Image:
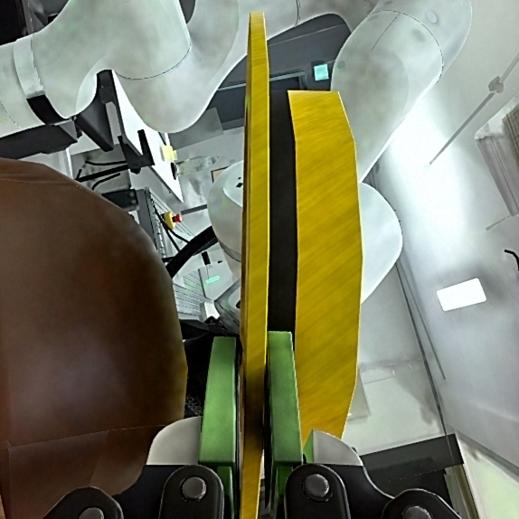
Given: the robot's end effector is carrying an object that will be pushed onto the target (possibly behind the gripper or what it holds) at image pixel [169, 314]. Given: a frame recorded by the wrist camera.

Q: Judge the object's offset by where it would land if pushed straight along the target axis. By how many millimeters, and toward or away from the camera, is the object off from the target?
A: 15 mm away from the camera.

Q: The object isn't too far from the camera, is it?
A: Yes, it is.

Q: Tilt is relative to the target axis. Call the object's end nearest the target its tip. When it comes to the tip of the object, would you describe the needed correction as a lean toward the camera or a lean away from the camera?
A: Away

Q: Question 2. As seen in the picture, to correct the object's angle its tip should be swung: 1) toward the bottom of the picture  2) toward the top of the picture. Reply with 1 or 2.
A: 1

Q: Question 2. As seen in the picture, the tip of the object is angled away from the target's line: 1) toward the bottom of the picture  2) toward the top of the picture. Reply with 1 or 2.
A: 2

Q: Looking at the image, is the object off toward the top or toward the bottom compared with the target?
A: It's off toward the top of the image.

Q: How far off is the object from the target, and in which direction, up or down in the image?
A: 11 mm up
